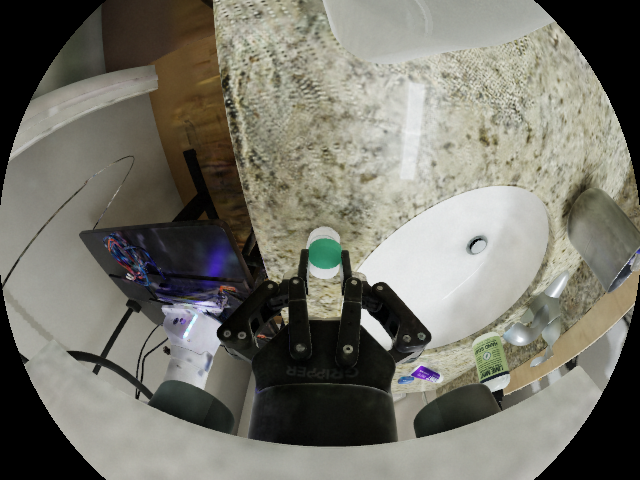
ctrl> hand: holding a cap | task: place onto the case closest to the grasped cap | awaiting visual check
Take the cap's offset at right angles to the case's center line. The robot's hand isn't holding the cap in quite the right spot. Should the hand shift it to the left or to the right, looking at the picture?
It should shift it to the left.
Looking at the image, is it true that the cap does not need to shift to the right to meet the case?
Yes
